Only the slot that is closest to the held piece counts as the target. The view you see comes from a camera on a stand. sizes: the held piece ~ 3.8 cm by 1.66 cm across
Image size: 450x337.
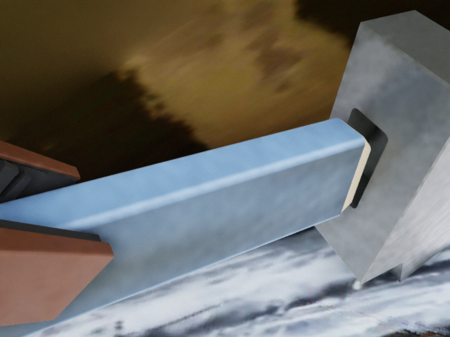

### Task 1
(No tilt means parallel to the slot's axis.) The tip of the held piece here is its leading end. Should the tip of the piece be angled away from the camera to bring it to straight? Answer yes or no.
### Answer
no
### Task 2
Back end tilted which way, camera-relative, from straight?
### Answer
Toward the camera.
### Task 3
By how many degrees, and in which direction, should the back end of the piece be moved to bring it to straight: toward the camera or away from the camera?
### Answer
4°, away from the camera
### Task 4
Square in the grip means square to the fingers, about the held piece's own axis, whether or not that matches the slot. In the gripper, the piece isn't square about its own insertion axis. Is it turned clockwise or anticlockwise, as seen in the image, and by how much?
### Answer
anticlockwise, 9°
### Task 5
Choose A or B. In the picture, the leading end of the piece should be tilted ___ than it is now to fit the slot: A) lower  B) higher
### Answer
B
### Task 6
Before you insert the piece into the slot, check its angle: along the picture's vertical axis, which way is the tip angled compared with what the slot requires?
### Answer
Down
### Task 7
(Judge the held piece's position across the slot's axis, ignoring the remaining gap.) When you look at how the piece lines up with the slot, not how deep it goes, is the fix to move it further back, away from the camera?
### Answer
No
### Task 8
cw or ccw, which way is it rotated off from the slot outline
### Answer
ccw
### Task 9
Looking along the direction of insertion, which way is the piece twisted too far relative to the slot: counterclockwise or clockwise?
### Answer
counterclockwise
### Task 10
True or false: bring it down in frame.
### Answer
False
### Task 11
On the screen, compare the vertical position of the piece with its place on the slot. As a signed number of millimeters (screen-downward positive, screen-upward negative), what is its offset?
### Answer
+0.6 mm
